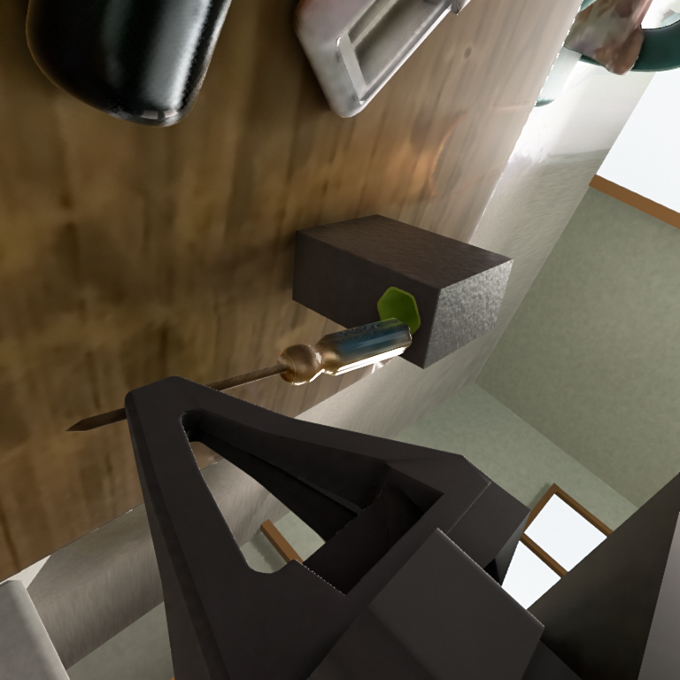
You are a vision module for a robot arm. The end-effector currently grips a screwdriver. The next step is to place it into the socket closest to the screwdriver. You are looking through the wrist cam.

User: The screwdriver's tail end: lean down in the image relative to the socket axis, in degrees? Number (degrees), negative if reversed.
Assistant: -6.3
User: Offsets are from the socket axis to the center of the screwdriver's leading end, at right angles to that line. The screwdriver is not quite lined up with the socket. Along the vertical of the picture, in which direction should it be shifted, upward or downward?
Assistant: Upward
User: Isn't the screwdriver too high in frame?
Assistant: No
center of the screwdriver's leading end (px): (402, 334)
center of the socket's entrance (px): (398, 313)
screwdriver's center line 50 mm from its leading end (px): (301, 363)
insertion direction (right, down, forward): [0.69, -0.30, 0.66]
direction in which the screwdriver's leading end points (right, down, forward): [0.72, -0.19, 0.67]
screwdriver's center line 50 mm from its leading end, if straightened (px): (305, 380)
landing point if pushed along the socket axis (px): (405, 332)
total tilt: 6.4 deg
